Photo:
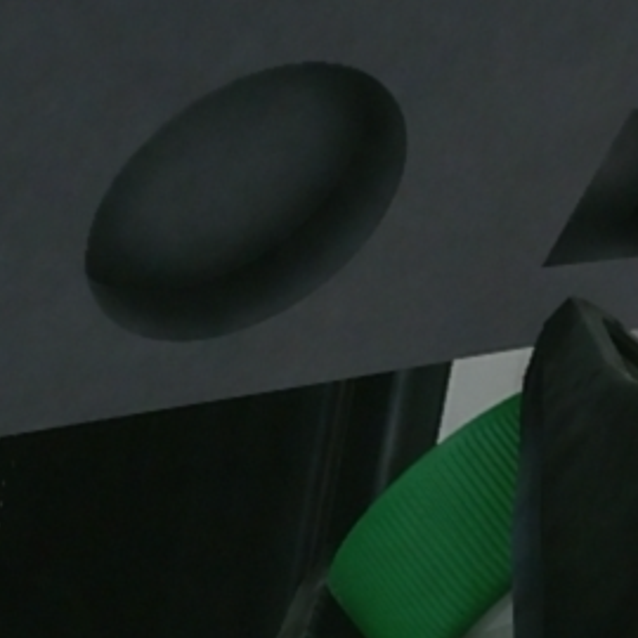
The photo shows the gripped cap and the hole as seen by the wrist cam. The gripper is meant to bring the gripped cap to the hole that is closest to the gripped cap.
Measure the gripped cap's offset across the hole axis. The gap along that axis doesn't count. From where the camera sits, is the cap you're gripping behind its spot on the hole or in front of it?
Behind
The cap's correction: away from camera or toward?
Toward the camera.
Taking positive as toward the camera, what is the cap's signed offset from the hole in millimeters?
-4.5 mm
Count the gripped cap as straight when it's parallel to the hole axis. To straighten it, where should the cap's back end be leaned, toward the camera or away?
It should be leaned toward the camera.
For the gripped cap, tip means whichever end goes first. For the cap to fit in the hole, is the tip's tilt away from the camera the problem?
No
